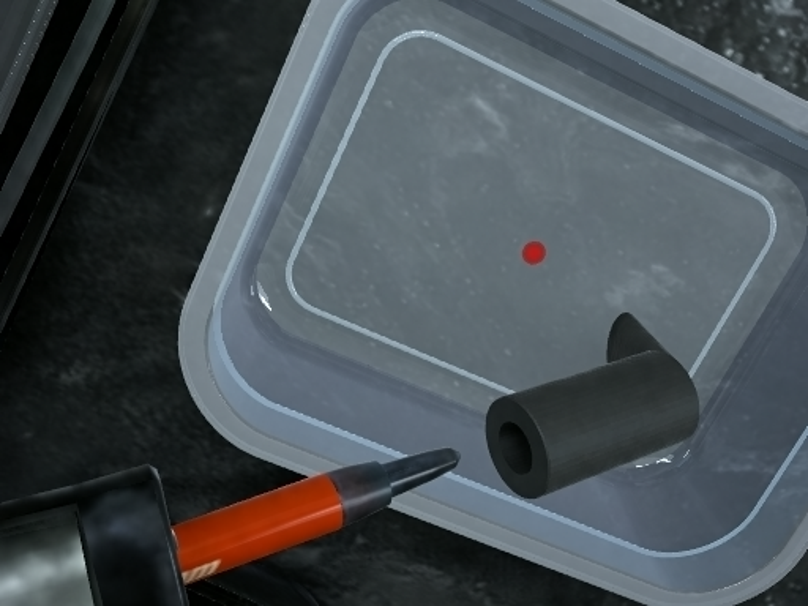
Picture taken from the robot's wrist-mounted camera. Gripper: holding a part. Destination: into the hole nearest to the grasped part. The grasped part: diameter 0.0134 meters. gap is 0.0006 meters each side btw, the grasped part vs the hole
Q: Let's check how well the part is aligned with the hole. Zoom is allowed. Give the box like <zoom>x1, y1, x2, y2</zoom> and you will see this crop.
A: <zoom>180, 226, 560, 606</zoom>
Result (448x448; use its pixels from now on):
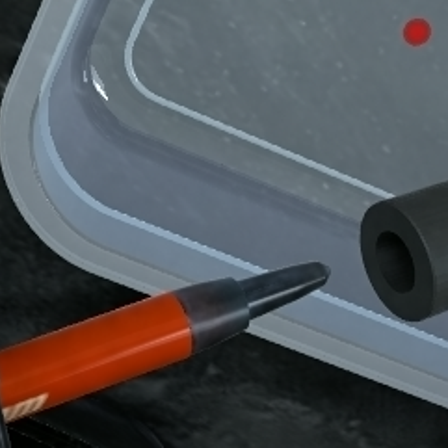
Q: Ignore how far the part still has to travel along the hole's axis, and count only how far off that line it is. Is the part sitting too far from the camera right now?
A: No
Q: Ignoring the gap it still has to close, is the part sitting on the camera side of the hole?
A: Yes
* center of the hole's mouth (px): x=394, y=262
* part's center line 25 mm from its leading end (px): x=226, y=306
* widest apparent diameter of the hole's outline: 66 px
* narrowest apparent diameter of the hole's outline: 34 px
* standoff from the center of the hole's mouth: 18 mm
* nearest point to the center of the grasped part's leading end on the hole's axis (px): x=326, y=286
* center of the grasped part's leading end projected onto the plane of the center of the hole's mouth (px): x=397, y=246
